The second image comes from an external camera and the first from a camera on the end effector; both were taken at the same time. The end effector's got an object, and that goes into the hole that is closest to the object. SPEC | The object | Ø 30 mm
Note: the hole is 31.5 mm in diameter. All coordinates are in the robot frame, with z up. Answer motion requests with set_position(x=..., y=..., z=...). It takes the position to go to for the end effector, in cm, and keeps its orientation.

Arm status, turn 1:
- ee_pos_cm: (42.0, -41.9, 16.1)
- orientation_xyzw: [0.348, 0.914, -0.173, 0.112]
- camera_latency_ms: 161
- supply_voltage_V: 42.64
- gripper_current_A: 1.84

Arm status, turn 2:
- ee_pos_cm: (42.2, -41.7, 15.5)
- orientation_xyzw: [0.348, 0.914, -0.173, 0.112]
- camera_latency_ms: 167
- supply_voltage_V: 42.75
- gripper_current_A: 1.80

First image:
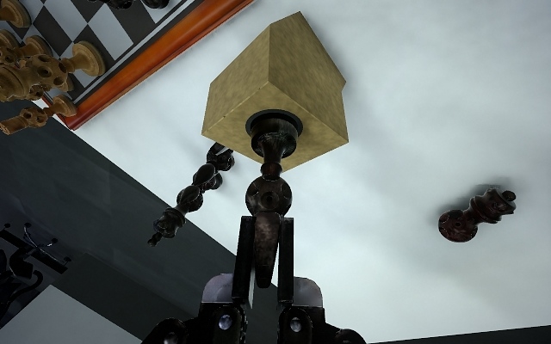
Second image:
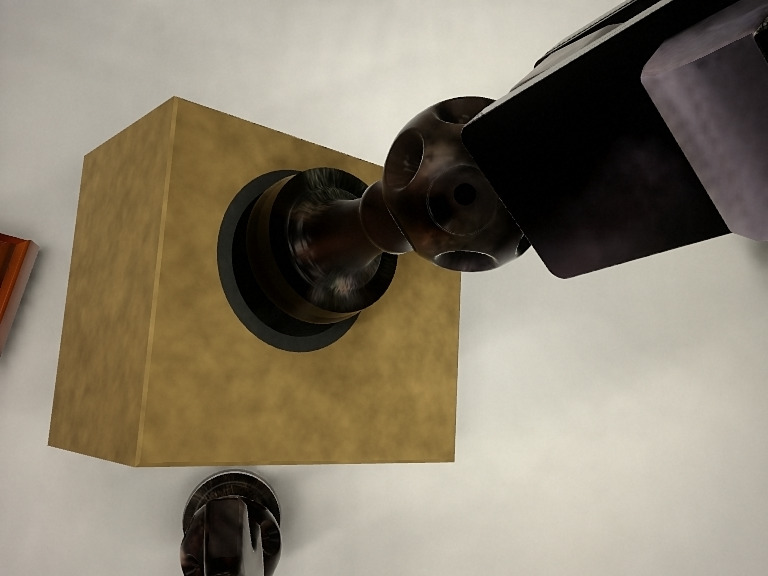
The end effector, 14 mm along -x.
set_position(x=40.8, y=-41.7, z=15.5)
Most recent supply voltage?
42.75 V
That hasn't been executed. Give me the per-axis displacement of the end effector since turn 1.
(0.2, 0.2, -0.6)
